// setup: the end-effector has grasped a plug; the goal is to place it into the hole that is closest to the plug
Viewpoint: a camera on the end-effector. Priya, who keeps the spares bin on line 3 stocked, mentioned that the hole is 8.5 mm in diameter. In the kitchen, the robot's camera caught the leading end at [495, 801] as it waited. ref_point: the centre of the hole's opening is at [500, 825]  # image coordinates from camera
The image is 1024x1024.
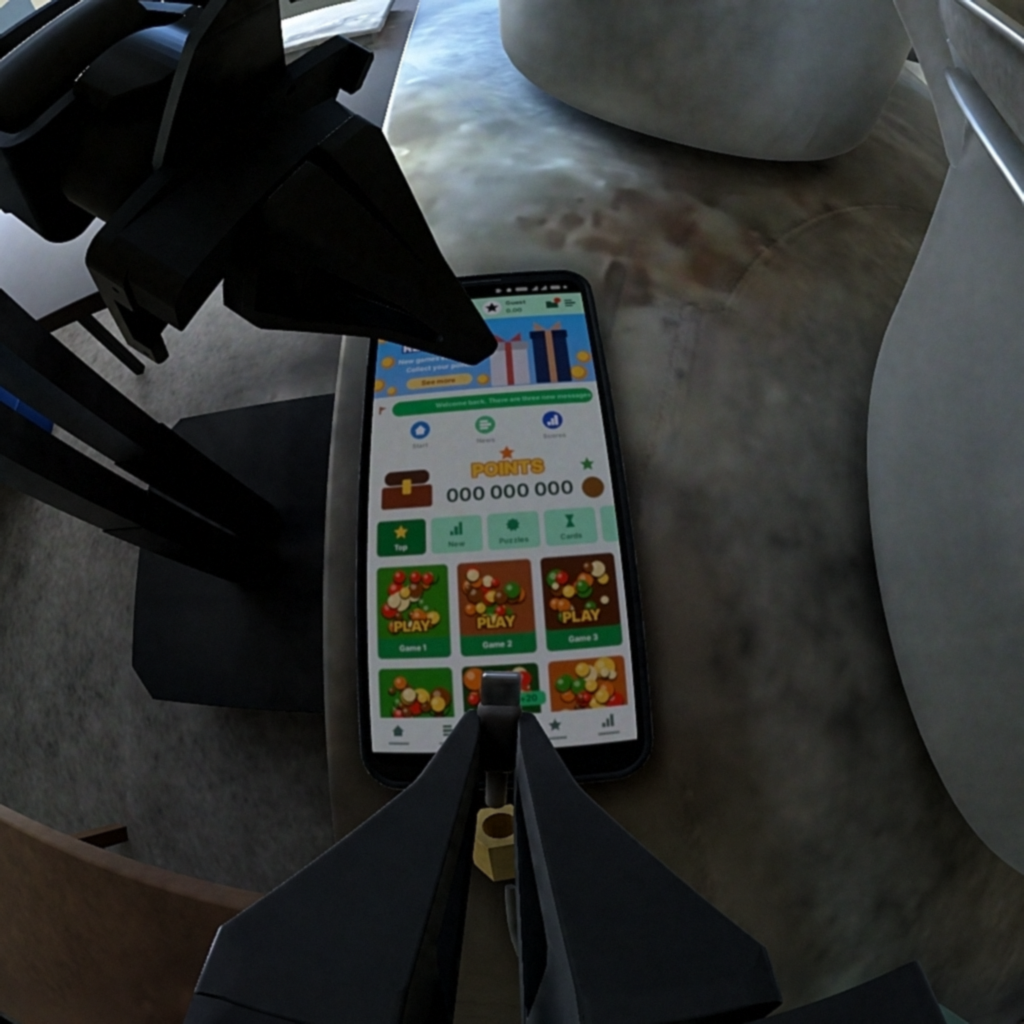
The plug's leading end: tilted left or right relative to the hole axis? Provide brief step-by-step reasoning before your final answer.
Leading end at [495, 801]
30 mm back along its center line: [500, 701]
If it were straight, that would be at [482, 701]
The difference has a component of 17.9 px right
At about 4.92 px/mm, that's 17.9 / 4.92 = 3.6 mm
Its rear end leans asin(3.6 / 30) = 7° that way, so its leading end points left
Answer: Left

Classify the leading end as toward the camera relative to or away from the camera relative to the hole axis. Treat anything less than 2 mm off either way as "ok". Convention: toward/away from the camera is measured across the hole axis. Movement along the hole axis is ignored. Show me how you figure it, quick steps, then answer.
Leading end at [495, 801], hole at [500, 825]
Gap along the axis ≈ 5.8 mm
Pushed straight in, it lands at [497, 817]
Its miss has a component of 8.4 px away from the camera
Scale that way ≈ 2.95 px/mm
Offset = 8.4 / 2.95 = 2.8 mm
Answer: Away

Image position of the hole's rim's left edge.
[481, 827]

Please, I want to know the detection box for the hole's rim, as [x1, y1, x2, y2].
[481, 812, 518, 838]

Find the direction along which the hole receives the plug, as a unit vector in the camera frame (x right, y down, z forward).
[0.08, 0.97, 0.23]

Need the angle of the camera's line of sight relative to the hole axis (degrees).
41

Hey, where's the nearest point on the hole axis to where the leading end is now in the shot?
[497, 809]

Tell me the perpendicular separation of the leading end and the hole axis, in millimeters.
2.8
